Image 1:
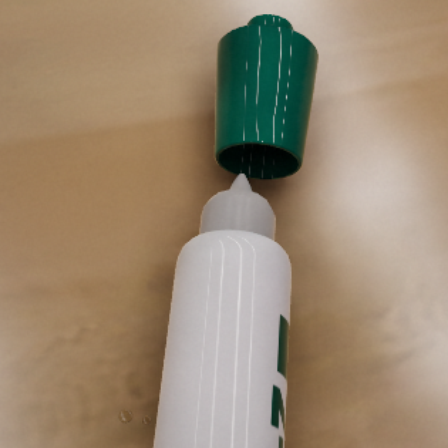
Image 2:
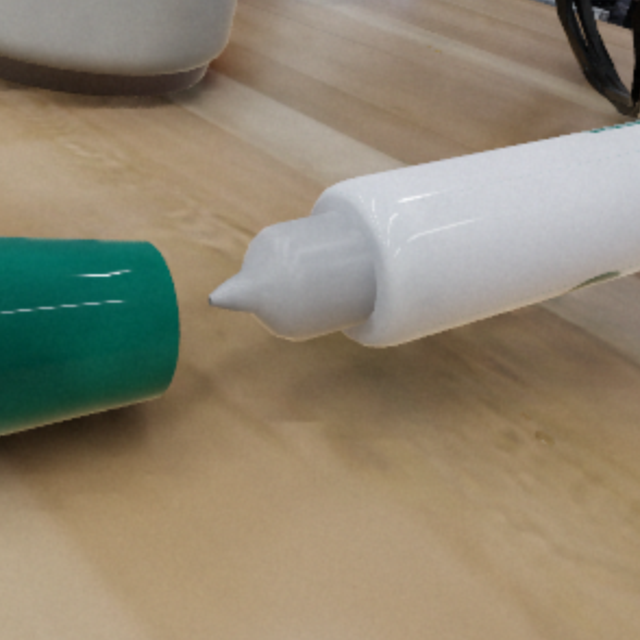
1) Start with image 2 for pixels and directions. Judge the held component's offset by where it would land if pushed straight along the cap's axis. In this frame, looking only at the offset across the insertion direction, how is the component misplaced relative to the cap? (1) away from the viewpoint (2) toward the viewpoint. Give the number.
2
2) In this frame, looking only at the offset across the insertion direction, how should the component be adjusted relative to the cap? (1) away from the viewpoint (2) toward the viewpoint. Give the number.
1
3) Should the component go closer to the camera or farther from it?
Farther
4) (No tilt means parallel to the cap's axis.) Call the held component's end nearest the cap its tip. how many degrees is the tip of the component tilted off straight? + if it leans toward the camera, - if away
-7°
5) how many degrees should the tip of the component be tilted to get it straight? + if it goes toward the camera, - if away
+7°
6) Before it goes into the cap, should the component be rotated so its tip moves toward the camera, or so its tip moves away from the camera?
It should be rotated so its tip moves toward the camera.
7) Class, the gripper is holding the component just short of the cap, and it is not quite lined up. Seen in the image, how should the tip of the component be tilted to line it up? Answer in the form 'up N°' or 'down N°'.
up 8°
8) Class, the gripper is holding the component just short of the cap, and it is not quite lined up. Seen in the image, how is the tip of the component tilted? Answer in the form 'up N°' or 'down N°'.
down 8°
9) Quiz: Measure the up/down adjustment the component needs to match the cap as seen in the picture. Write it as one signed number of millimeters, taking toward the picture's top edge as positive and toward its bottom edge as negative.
-1 mm
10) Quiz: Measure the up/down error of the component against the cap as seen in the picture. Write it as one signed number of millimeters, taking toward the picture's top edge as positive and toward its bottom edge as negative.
+1 mm
